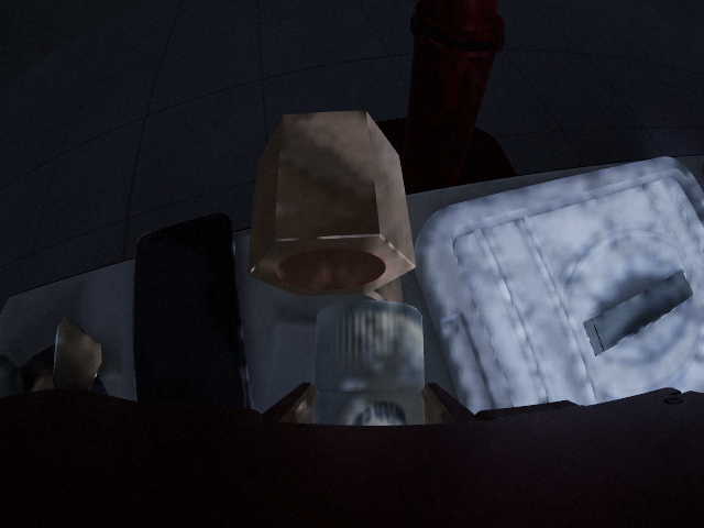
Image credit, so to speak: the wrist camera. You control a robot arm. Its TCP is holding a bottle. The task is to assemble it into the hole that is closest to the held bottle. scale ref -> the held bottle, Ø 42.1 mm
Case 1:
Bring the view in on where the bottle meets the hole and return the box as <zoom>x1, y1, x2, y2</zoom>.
<zoom>200, 110, 540, 450</zoom>
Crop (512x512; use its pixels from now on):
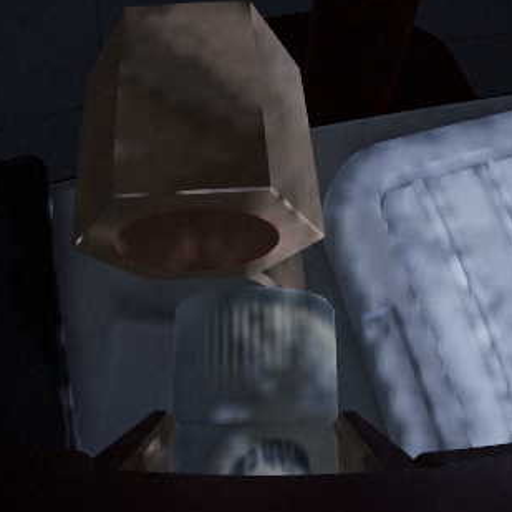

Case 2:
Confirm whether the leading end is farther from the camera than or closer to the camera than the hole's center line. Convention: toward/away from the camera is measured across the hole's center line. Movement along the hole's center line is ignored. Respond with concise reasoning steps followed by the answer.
Leading end at (254,307), hole at (197,244)
Gap along the axis ≈ 17.9 mm
Pushed straight in, it lands at (250,245)
Its miss has a component of 4.1 px farther from the camera
Scale that way ≈ 1.33 px/mm
Offset = 4.1 / 1.33 = 3.1 mm
So: farther

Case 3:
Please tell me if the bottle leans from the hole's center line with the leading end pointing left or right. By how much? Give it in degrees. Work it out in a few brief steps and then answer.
Leading end at (254,307)
30 mm back along its center line: (254,419)
If it were straight, that would be at (262,419)
The difference has a component of 8.3 px left
At about 3.92 px/mm, that's 8.3 / 3.92 = 2.1 mm
Its tail end leans asin(2.1 / 30) = 4° that way, so its leading end points right
So: 4 degrees right

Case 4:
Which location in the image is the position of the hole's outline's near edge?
(191,208)

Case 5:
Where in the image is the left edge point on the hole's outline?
(116,248)

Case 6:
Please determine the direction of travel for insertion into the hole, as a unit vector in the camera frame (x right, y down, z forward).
[-0.06, -0.92, 0.39]

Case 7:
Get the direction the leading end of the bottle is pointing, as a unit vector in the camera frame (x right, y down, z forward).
[0.01, -0.92, 0.39]
